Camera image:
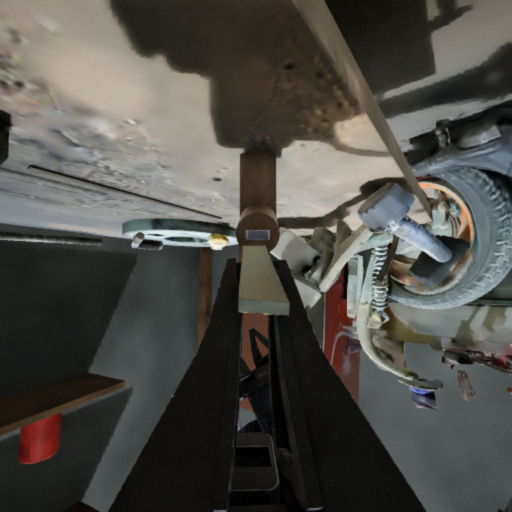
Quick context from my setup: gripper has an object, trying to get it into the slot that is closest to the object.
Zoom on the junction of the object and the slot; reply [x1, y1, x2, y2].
[200, 200, 300, 300]
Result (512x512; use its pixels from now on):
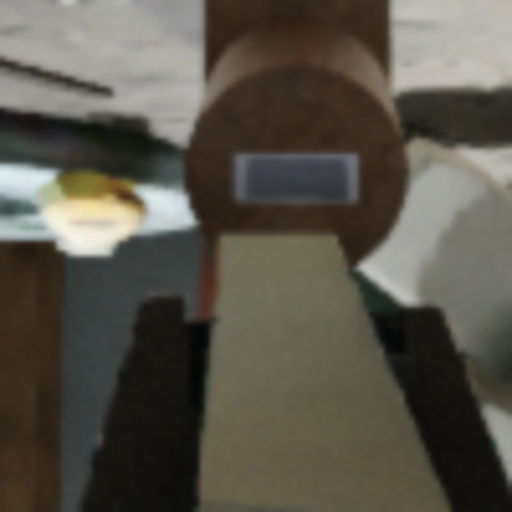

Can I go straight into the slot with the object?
Not yet. Tilt the object's rear end 3° left and 2° toward the bottom of the picture, pivoting on its leading end. Move the object 1.5 mm right and 3.2 mm toward the bottom of the picture. Then slide it straight in.

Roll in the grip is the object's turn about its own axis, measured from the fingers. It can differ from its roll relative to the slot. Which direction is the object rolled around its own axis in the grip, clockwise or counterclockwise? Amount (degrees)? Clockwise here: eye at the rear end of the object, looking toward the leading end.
0°
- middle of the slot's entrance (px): [296, 178]
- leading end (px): [276, 255]
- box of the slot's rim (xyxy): [242, 156, 350, 199]
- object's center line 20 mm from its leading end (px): [289, 334]
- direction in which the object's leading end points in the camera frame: [-0.05, -0.29, 0.96]
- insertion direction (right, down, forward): [0.01, -0.33, 0.95]

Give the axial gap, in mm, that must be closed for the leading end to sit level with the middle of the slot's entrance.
Can't tell exactly from nearly end-on: about 24 to 41 mm. A look from the side would help.
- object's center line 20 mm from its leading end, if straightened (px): [271, 346]
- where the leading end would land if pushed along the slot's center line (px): [282, 148]
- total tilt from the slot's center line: 4°
